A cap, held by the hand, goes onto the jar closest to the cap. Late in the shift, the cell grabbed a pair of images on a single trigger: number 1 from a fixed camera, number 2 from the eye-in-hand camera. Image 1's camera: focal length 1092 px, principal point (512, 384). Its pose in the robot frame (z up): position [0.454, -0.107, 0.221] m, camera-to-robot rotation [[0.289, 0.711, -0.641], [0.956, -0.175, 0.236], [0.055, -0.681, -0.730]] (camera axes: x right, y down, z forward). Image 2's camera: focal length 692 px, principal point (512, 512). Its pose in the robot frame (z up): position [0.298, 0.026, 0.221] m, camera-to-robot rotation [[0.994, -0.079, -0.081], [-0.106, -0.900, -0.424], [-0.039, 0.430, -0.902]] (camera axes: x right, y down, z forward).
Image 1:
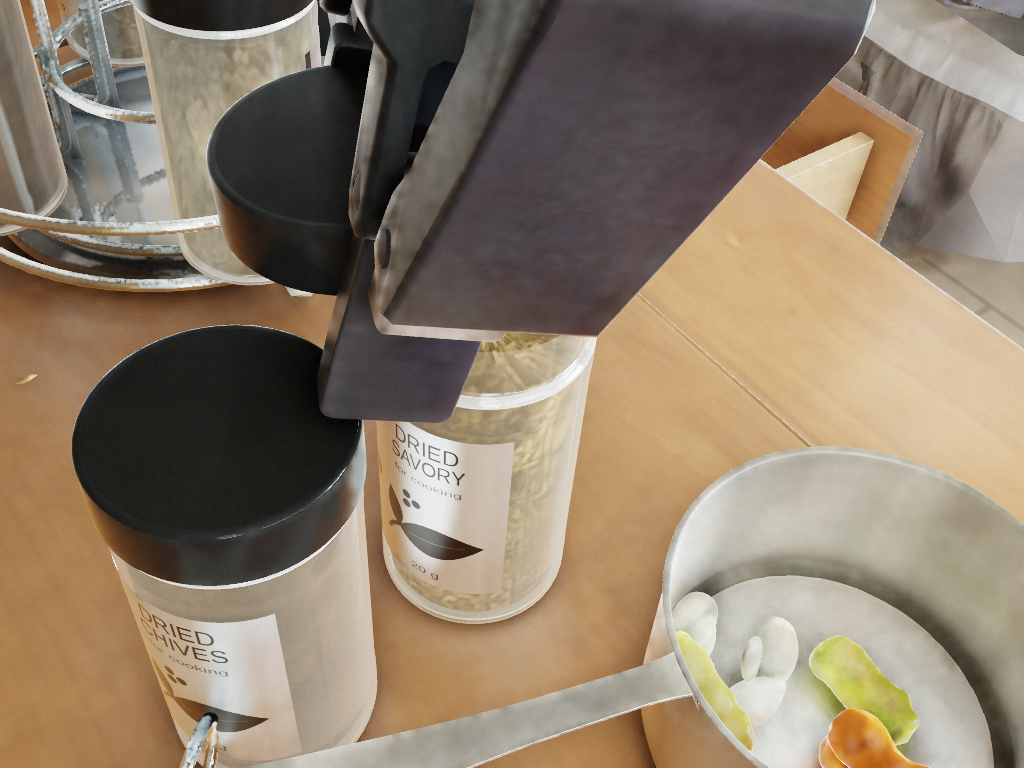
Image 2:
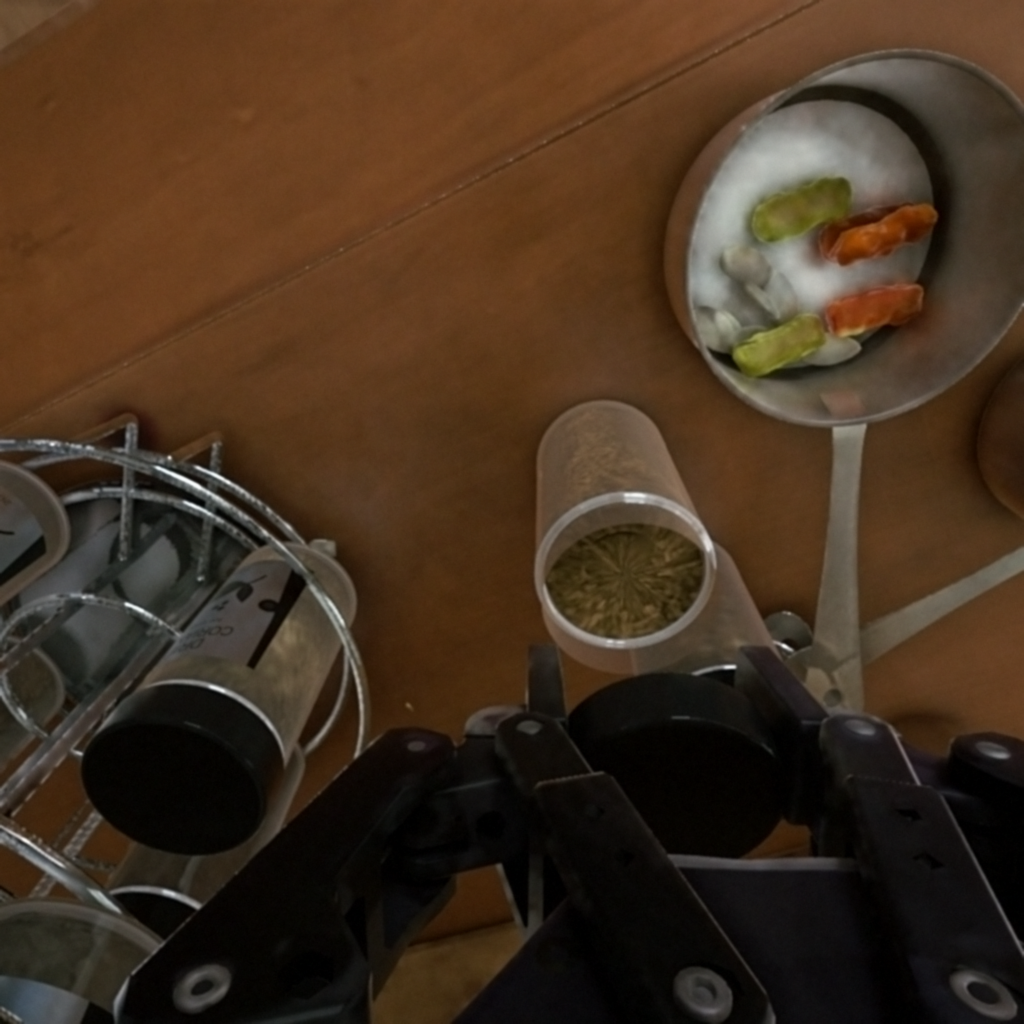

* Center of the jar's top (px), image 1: (484, 317)
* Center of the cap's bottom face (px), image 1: (360, 203)
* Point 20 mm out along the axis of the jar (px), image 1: (489, 235)
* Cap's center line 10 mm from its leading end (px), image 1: (354, 151)
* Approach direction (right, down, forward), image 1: [-0.06, 0.68, 0.73]
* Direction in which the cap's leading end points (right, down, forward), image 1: [-0.01, 0.68, 0.73]
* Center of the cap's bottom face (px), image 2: (661, 754)
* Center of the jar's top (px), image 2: (625, 577)
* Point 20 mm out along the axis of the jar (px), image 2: (635, 626)
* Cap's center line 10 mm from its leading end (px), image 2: (668, 793)
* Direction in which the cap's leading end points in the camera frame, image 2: [0.04, -0.47, 0.88]
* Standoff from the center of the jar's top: 0.0333 m
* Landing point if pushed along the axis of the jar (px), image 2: (640, 655)
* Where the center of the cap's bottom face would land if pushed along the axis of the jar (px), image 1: (369, 348)
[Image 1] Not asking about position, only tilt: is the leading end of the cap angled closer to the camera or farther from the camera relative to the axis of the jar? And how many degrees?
0 degrees
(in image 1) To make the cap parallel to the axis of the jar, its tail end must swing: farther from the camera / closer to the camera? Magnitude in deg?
0 degrees
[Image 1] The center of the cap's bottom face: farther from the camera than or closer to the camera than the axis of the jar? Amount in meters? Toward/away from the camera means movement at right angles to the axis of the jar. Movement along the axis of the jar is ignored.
Closer, 0.0084 m
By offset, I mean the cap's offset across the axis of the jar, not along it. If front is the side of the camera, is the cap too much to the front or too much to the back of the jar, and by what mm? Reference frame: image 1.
Too much to the front, 8.4 mm.
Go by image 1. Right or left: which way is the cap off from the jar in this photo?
It's off to the left.
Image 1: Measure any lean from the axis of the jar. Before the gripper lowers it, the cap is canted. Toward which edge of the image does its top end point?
Left
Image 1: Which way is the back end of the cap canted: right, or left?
It's canted left.
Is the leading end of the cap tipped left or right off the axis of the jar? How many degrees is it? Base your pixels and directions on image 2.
Right, 1 degree
